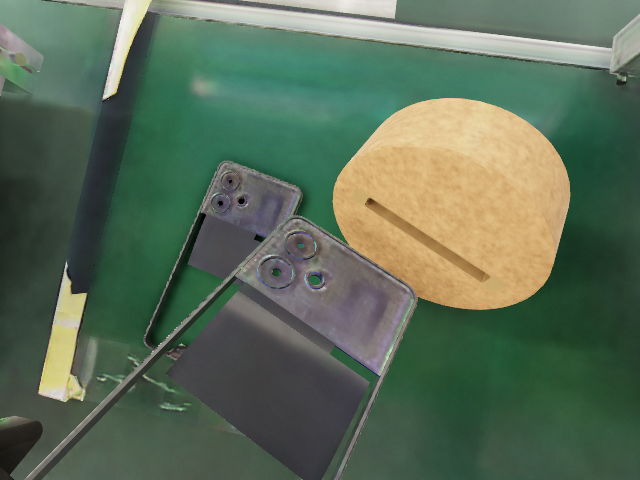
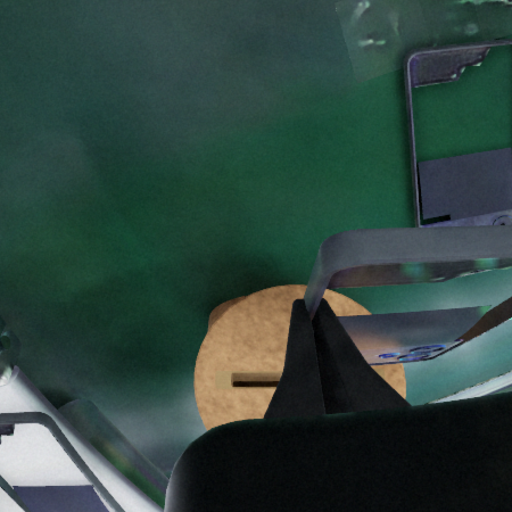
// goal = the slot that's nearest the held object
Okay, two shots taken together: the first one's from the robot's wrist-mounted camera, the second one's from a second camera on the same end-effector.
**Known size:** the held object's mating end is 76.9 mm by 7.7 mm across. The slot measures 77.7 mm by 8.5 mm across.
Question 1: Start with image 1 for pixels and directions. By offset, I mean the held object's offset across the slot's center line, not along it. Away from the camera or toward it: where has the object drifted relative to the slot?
Toward it
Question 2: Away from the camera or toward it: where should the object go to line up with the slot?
Away from it
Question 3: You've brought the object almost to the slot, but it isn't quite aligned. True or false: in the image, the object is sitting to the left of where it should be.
True
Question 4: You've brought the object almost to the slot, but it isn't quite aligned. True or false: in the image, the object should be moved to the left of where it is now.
False
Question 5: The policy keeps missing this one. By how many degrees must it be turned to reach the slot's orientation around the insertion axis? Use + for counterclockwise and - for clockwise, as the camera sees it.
-2°
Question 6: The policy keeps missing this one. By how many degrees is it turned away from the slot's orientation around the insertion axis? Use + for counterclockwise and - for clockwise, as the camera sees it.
2°
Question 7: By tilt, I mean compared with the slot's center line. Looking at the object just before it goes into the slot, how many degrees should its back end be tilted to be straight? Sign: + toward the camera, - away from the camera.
-9°
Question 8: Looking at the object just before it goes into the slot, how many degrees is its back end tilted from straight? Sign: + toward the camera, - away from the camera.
+9°
